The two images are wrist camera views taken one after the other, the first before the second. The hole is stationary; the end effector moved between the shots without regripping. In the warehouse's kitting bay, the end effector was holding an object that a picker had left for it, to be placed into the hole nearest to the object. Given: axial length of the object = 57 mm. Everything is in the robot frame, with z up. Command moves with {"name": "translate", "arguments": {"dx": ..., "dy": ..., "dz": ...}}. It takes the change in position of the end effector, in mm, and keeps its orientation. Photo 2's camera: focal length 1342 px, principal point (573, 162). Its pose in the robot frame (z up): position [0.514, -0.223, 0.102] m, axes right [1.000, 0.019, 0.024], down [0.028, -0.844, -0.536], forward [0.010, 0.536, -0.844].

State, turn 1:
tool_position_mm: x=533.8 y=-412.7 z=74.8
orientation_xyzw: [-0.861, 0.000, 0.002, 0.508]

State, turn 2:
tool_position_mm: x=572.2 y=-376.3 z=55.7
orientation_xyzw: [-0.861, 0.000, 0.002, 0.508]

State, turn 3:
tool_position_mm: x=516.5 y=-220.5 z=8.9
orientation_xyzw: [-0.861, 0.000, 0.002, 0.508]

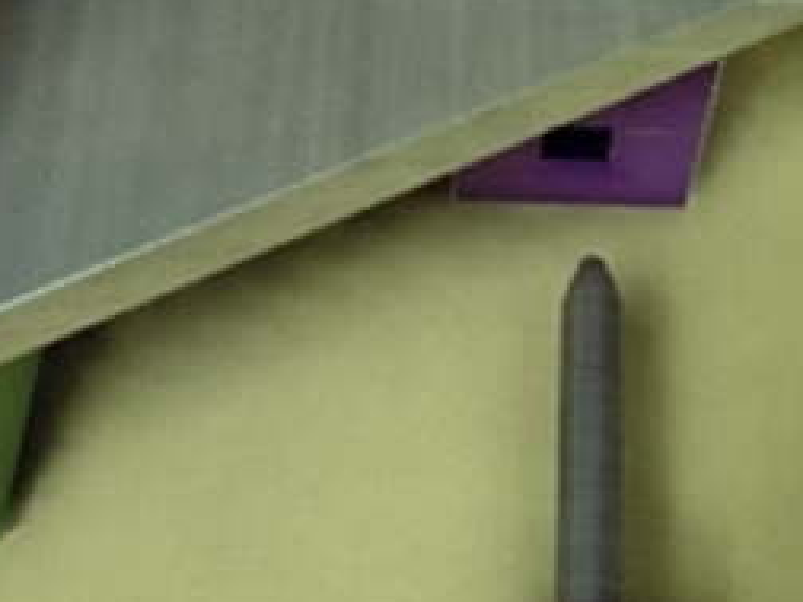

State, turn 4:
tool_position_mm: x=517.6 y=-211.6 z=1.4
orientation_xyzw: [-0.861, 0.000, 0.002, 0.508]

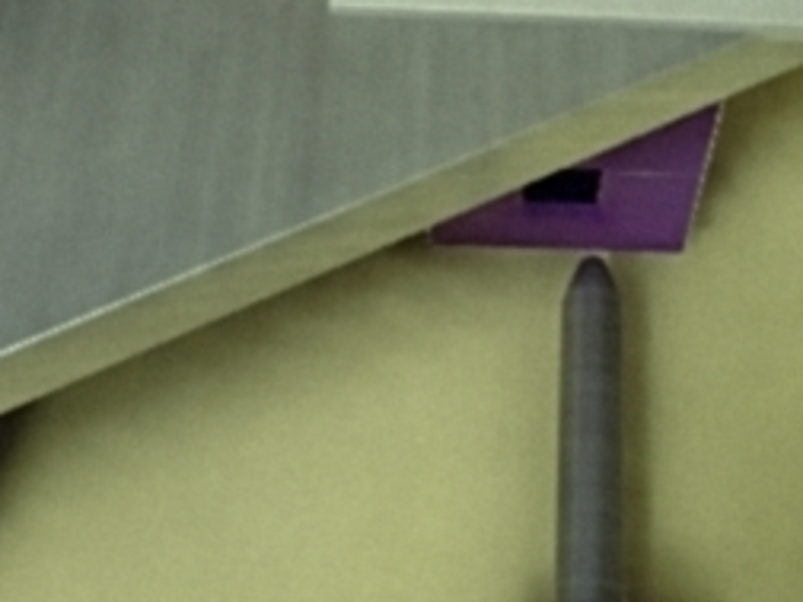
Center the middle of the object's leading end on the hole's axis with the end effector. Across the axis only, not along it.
{"name": "translate", "arguments": {"dx": -2.5, "dy": 0.0, "dz": 1.7}}
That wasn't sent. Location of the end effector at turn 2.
x=572.2 y=-376.3 z=55.7
